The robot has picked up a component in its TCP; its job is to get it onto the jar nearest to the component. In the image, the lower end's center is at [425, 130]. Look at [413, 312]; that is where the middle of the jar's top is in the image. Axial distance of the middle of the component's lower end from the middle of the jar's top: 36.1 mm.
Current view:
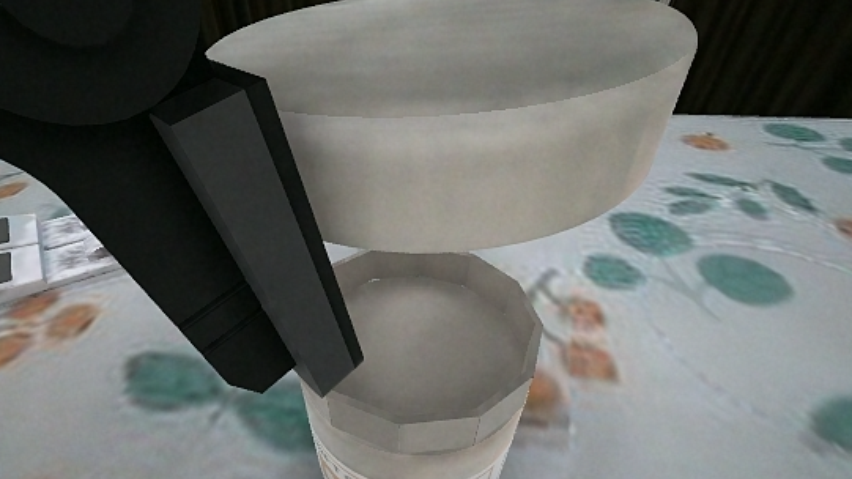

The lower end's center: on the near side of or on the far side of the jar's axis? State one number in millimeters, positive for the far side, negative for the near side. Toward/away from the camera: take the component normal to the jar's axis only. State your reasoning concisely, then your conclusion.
Lower end at [425, 130], jar at [413, 312]
Gap along the axis ≈ 36.1 mm
Pushed straight on, it lands at [416, 313]
Its miss has a component of 1.3 px to the near side
Scale that way ≈ 3.56 px/mm
Offset = 1.3 / 3.56 = 0.4 mm
Answer: -0.4
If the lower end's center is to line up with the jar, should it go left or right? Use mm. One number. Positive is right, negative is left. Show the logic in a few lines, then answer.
Lower end at [425, 130], jar at [413, 312]
Gap along the axis ≈ 36.1 mm
Pushed straight on, it lands at [416, 313]
Its miss has a component of 3.2 px right
Scale that way ≈ 5.09 px/mm
Offset = 3.2 / 5.09 = 0.6 mm
Answer: -0.6
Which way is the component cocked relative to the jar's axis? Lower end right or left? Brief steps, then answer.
Lower end at [425, 130]
10 mm back along its center line: [426, 51]
If it were straight, that would be at [429, 50]
The difference has a component of 3.3 px left
At about 8.14 px/mm, that's 3.3 / 8.14 = 0.4 mm
Its tail end leans asin(0.4 / 10) = 2° that way, so its lower end points right
Answer: right
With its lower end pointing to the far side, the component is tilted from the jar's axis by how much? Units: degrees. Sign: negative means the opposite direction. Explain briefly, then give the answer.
If it were straight, the component would be seen about 70° from end-on
It's seen about 67° from end-on
Its tail end leans 70 - 67 = 3° to the near side, so its lower end points to the far side
Answer: 3
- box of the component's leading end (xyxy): [228, 69, 652, 254]
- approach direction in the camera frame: [0.04, 0.77, 0.64]
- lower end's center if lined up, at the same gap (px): [420, 129]
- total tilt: 4°
